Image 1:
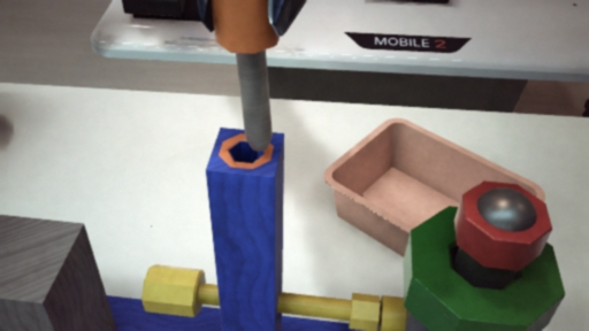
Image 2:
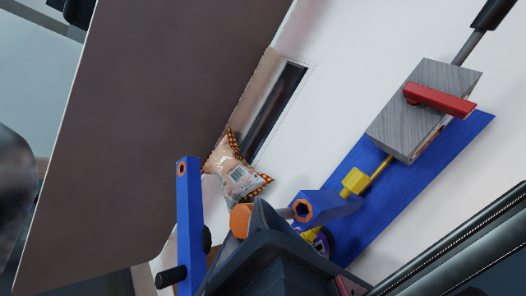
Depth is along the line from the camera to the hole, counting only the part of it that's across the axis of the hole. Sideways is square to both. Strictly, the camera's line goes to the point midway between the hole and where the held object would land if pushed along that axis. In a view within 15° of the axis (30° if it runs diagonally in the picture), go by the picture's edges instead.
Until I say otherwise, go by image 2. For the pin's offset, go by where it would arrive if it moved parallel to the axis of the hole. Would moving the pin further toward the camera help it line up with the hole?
Yes

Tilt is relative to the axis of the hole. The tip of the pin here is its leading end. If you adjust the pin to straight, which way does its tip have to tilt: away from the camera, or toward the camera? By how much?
Toward the camera, 3.9 degrees

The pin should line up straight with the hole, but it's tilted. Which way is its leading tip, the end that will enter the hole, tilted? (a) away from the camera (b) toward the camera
a

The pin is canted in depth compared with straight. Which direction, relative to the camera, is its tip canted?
Away from the camera
